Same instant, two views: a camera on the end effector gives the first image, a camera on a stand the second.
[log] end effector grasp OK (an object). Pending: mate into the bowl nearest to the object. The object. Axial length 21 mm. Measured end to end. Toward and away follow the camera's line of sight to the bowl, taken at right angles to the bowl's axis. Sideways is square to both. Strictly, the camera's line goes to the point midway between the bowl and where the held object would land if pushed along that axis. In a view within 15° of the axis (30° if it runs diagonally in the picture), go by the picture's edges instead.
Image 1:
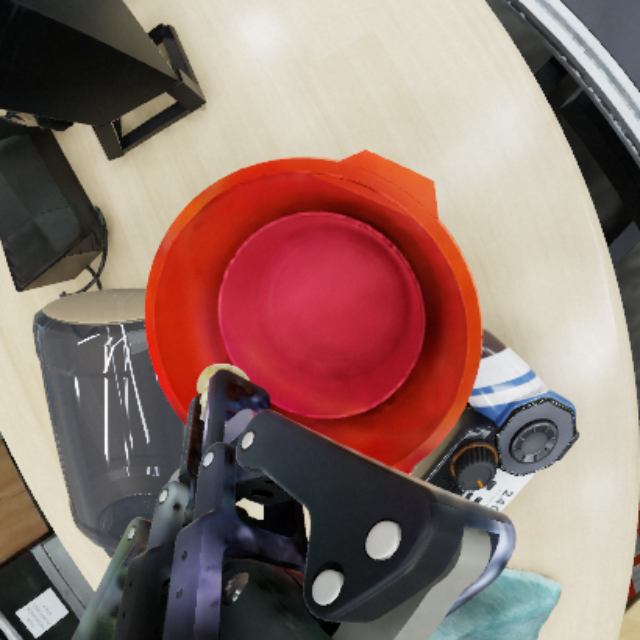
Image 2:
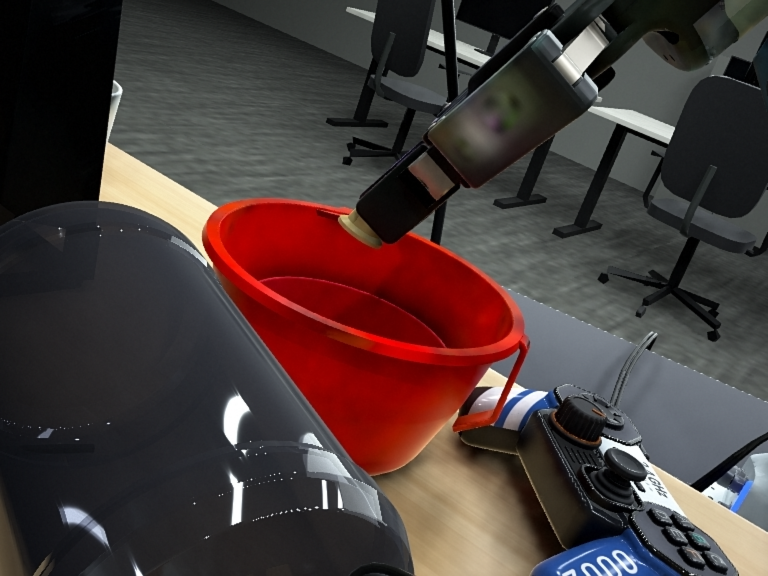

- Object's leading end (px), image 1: [224, 387]
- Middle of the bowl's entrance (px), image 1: [293, 346]
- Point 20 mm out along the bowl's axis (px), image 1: [275, 365]
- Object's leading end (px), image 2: [359, 233]
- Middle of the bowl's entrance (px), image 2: [369, 267]
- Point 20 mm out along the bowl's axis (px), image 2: [384, 226]
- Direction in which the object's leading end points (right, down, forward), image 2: [-0.56, 0.78, 0.26]
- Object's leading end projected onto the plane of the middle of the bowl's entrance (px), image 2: [344, 277]
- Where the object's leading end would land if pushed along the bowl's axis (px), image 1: [246, 367]
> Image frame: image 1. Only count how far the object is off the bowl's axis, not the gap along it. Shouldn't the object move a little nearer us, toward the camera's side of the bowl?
Yes
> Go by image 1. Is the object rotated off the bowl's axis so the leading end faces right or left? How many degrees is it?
Left, 15°
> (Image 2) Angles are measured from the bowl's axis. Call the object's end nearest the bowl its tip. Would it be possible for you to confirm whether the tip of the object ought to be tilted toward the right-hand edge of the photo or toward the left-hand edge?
It ought to be tilted toward the right-hand edge.
